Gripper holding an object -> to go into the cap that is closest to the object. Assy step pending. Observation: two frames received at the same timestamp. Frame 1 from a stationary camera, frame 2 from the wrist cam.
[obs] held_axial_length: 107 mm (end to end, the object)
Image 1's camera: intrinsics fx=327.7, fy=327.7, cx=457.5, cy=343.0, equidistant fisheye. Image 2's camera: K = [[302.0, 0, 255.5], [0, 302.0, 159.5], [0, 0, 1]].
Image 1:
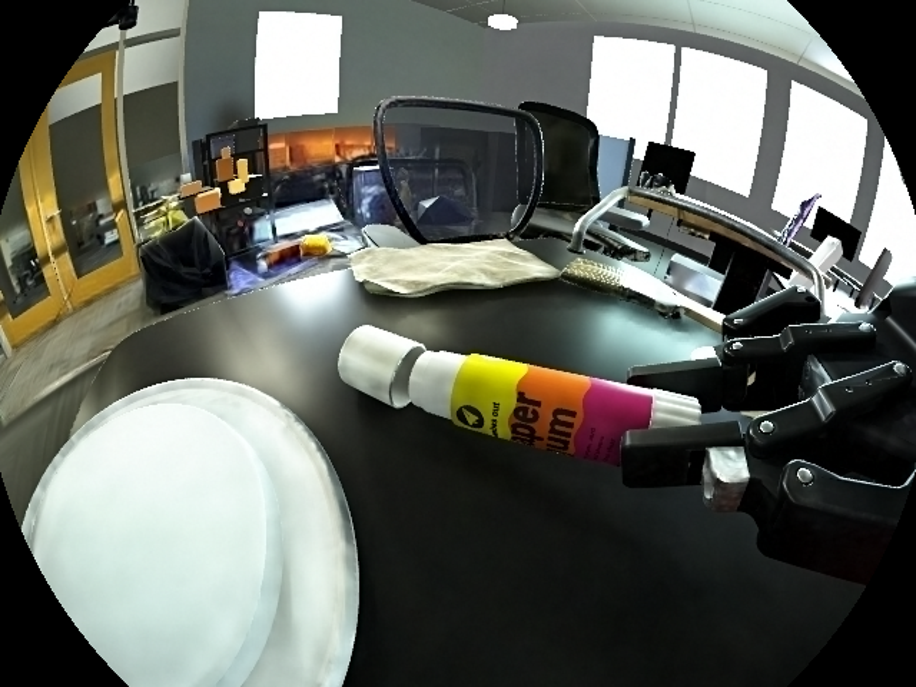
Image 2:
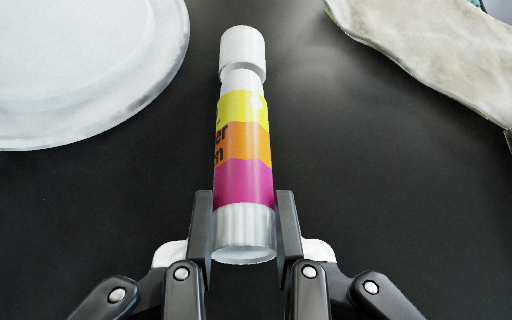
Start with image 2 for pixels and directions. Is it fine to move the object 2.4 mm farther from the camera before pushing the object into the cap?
No. Swing the object's back end 9° farther from the camera, pivoting on its leading end. Then make that move, and guide it straight in.
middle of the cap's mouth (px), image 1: (410, 376)
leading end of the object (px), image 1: (423, 378)
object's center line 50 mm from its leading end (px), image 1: (539, 407)
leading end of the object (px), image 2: (241, 83)
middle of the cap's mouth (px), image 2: (242, 77)
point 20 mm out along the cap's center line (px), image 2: (242, 102)
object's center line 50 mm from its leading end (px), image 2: (242, 148)
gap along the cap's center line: 7.1 mm
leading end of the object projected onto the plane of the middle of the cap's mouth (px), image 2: (241, 74)
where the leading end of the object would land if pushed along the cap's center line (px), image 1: (409, 372)
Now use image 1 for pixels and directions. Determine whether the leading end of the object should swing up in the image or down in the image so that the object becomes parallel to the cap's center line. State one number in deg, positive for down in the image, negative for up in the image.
-6
